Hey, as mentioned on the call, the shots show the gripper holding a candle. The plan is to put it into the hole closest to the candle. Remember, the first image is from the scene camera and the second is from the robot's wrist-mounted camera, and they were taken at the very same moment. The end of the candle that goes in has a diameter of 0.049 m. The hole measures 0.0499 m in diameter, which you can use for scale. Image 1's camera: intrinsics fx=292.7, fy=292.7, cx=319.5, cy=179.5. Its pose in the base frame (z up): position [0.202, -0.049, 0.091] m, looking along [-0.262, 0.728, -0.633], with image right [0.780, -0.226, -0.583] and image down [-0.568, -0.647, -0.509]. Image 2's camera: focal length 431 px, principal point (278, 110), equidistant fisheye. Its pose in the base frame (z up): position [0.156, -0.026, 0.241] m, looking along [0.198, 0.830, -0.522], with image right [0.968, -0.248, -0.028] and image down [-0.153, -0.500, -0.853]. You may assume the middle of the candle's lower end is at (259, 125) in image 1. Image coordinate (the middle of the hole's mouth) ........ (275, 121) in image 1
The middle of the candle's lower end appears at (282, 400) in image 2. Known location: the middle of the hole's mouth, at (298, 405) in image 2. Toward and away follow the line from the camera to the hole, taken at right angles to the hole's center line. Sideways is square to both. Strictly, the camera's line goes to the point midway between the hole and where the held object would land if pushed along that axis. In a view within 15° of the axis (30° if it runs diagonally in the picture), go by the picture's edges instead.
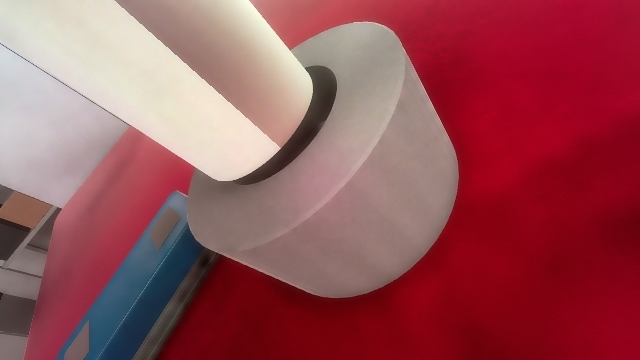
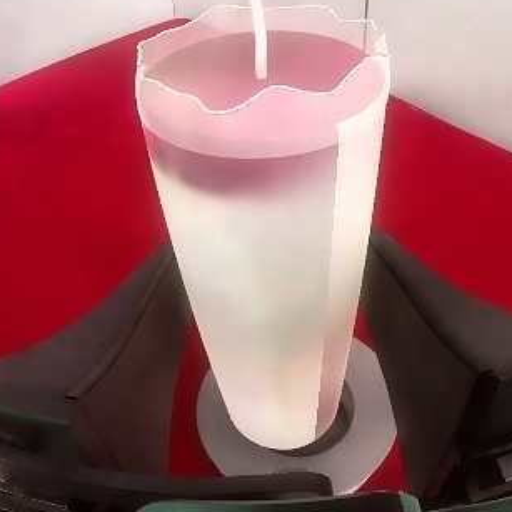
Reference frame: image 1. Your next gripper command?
Shift the candle 4.5 mm up in the image and 5.8 mm closer to the camera. Then guide it straight in.

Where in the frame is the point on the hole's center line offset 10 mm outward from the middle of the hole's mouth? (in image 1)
(253, 101)

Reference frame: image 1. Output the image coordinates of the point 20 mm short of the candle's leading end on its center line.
(213, 83)

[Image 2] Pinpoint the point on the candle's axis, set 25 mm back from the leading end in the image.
(281, 378)

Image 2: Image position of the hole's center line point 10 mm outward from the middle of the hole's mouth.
(298, 398)

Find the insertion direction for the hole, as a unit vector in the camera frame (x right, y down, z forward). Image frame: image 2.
[0.03, 0.85, 0.52]

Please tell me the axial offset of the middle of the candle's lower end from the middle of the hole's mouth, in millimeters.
0.8

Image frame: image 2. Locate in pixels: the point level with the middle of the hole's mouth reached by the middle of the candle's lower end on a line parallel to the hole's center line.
(282, 401)

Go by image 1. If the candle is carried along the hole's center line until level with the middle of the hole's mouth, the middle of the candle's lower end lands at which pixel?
(261, 126)
